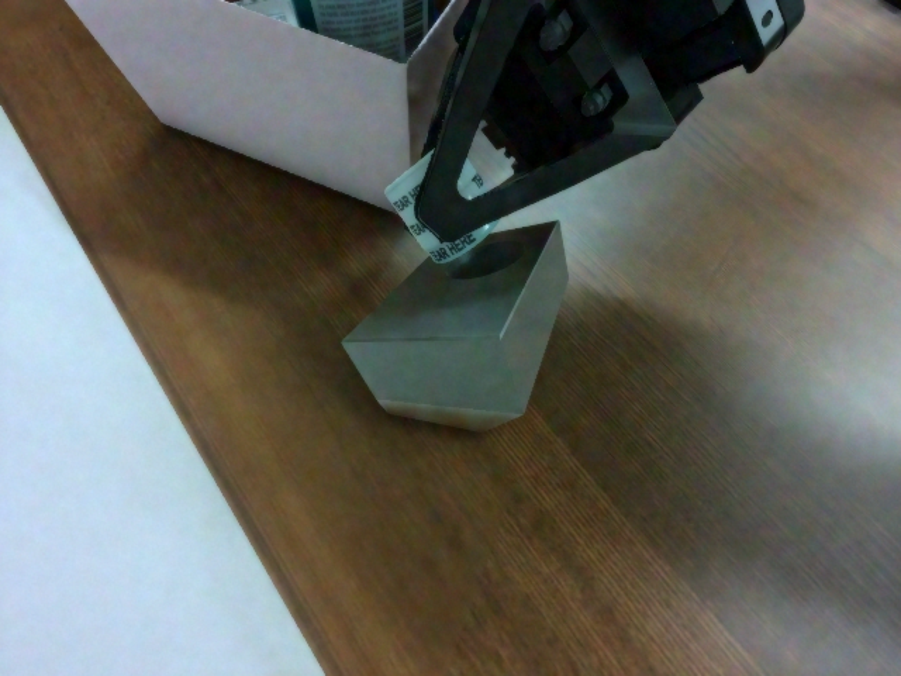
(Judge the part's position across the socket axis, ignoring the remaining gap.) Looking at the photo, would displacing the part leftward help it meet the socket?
No
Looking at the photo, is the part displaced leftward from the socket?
Yes
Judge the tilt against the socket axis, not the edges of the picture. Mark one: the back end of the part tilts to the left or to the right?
left
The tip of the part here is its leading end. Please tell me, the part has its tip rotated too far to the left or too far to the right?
Too far to the right.
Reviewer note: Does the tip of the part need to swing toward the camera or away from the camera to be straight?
The tip needs to swing 1.9° away from the camera.
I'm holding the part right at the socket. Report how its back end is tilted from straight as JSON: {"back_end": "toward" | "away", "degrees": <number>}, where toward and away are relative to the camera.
{"back_end": "away", "degrees": 1.9}
